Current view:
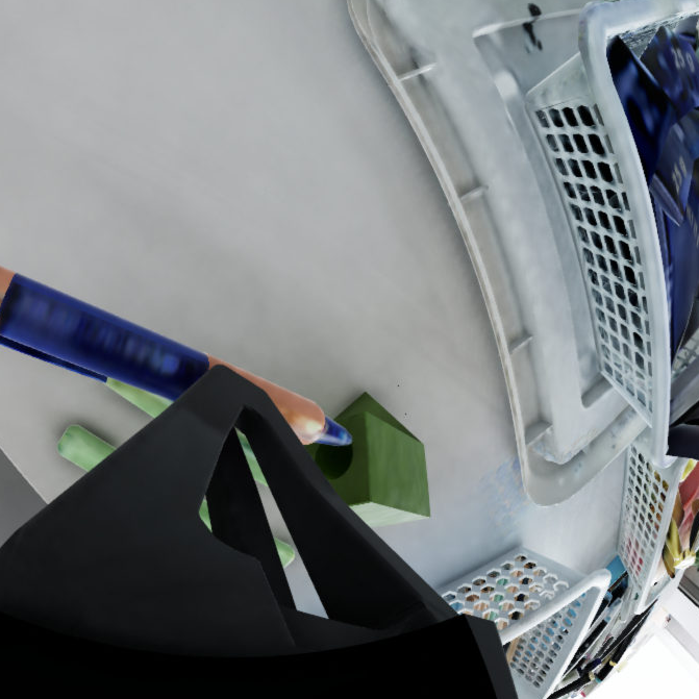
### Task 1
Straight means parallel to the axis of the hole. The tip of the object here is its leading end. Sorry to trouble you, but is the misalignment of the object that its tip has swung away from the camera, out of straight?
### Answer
No

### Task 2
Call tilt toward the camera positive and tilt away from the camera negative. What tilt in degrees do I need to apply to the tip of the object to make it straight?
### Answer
-6°

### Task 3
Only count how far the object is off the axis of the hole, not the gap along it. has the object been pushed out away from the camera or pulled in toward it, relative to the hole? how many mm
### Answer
pulled in toward the camera, 5.1 mm

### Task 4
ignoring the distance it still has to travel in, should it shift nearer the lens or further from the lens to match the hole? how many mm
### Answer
further from the lens, 5.1 mm

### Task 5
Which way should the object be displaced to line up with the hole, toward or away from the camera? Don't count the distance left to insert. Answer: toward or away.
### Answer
away

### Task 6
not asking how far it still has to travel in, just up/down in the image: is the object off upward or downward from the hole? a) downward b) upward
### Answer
b

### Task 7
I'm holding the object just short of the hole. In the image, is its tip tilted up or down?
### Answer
Up

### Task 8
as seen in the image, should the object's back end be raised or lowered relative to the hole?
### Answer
it should be raised.

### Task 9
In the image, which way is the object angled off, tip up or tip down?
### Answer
Tip up
